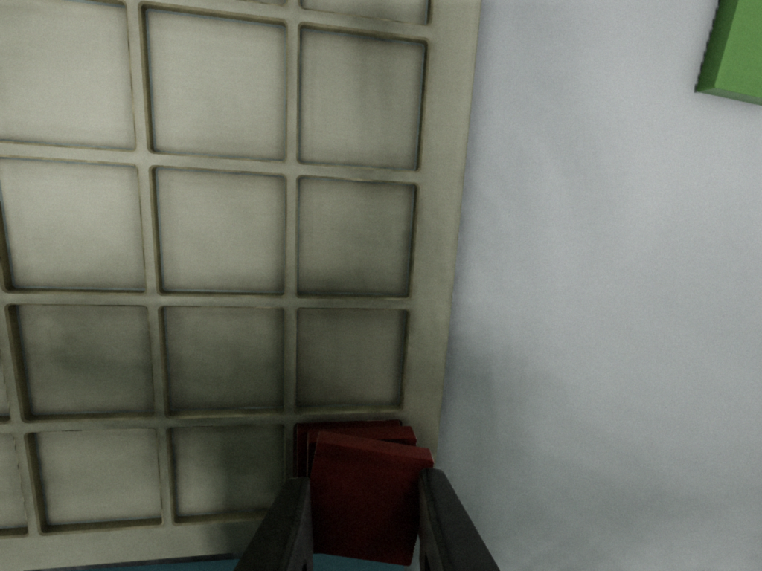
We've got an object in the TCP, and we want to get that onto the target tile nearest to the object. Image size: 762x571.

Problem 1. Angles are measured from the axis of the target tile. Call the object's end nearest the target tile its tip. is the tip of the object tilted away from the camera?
yes
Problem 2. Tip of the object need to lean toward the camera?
Yes
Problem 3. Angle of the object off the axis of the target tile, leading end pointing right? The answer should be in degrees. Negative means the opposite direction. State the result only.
+6
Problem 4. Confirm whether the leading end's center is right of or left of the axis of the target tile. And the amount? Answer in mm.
right, 0.7 mm
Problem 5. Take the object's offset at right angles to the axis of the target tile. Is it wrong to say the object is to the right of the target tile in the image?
No
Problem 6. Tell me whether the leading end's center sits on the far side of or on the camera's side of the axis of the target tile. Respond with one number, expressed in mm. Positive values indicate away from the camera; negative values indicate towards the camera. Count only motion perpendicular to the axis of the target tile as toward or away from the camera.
-2.2
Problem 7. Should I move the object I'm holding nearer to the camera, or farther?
I should move it farther.
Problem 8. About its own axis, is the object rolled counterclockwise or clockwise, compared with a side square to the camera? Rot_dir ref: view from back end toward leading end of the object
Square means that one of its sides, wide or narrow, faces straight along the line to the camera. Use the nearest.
clockwise
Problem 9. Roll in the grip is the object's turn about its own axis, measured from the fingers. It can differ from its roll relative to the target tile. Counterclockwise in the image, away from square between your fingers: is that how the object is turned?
No
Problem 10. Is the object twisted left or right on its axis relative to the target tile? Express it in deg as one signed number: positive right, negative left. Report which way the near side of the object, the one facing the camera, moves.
+8
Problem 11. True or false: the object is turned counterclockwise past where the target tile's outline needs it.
False
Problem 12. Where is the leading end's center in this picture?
(364, 491)
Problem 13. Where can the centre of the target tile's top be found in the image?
(361, 487)
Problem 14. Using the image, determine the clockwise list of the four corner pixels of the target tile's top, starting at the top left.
(307, 442), (417, 437), (409, 528), (305, 537)
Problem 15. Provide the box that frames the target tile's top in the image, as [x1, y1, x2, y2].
[305, 437, 417, 537]
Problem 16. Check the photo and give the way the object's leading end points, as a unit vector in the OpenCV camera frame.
[-0.04, -0.14, 0.99]
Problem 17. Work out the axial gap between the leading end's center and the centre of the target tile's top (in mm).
4.0 mm
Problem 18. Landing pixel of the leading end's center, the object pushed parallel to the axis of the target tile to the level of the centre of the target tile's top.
(362, 479)
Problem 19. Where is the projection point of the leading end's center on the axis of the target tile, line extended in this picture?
(363, 499)
